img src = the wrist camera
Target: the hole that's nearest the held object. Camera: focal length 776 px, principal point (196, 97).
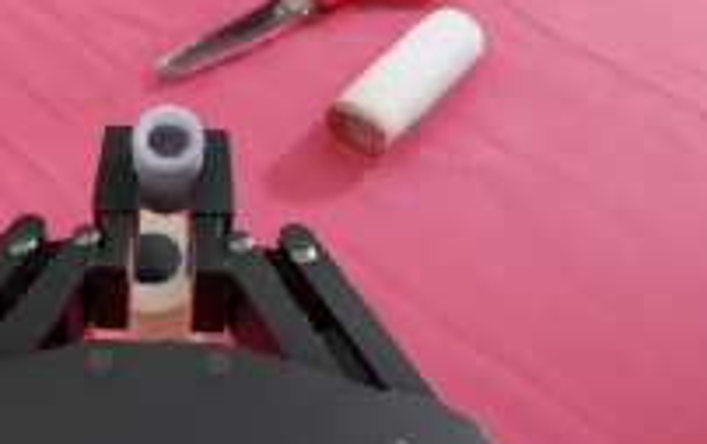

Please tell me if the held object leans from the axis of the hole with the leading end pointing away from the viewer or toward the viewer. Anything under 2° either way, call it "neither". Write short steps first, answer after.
Leading end at (165, 186)
20 mm back along its center line: (167, 147)
If it were straight, that would be at (168, 116)
The difference has a component of 27.5 px toward the viewer
At about 4.15 px/mm, that's 27.5 / 4.15 = 6.6 mm
Its top leans asin(6.6 / 20) = 19° that way, so its leading end points away from the viewer
=> away
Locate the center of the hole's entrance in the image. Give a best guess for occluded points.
(151, 257)
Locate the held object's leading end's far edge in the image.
(166, 157)
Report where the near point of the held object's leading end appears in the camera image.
(165, 217)
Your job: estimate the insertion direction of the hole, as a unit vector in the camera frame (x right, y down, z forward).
[-0.05, 0.71, 0.70]
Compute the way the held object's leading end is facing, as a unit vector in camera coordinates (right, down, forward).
[-0.05, 0.44, 0.90]
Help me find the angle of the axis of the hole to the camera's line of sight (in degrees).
34
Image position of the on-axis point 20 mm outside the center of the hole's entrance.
(152, 200)
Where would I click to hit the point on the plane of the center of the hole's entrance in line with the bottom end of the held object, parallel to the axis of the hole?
(163, 257)
